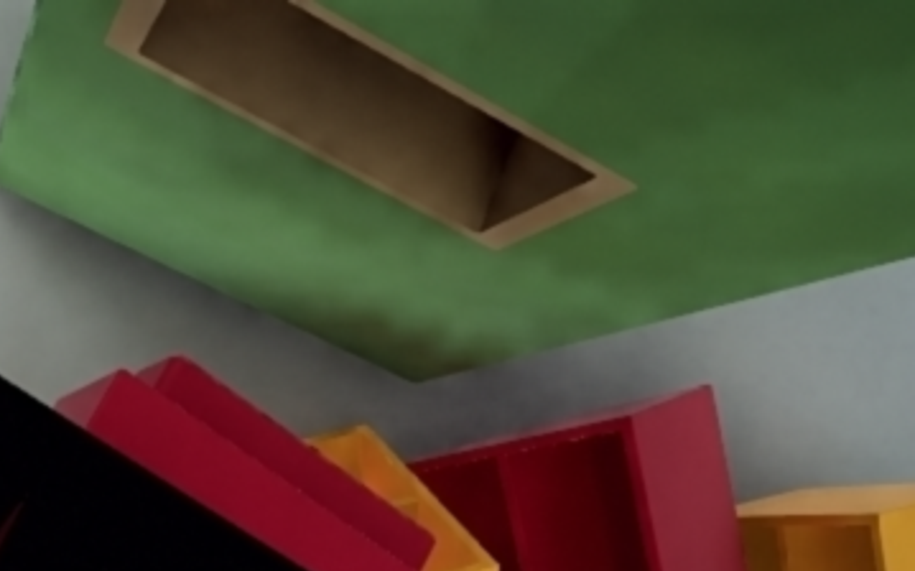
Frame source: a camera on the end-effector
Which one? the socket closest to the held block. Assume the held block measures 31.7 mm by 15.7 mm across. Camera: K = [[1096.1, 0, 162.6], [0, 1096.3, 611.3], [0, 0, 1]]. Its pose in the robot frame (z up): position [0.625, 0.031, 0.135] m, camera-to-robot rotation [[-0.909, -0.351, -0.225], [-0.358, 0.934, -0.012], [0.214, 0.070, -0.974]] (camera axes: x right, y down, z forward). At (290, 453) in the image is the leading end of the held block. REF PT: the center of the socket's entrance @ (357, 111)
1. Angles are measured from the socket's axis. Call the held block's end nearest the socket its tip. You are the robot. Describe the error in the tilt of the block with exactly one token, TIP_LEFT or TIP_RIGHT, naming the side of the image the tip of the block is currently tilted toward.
TIP_RIGHT
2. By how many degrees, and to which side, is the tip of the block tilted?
8° to the right
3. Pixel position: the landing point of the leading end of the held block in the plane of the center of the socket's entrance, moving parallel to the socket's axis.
(412, 134)
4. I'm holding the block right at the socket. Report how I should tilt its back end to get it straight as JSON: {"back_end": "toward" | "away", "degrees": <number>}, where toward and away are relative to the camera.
{"back_end": "away", "degrees": 7}
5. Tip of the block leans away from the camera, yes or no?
Yes
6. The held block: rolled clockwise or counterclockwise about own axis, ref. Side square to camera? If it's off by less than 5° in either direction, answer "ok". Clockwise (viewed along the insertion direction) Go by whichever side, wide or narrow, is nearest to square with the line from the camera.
clockwise
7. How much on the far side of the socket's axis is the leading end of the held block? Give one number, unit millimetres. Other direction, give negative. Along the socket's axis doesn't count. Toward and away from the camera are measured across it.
0.3
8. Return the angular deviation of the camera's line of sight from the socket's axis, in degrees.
63
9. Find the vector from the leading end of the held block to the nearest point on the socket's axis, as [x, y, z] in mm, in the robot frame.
[4.4, 0.0, -0.8]
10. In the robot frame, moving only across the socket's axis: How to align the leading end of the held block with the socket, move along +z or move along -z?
-z
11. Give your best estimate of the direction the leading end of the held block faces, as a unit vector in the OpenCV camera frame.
[0.48, -0.87, 0.13]
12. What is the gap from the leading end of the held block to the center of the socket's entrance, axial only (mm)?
25.8
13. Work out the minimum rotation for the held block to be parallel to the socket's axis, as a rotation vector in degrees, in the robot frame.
[-5, 0, 9]
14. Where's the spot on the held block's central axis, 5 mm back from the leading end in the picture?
(258, 510)
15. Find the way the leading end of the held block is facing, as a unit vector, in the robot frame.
[-0.16, -0.98, -0.08]
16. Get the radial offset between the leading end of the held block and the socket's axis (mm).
4.5
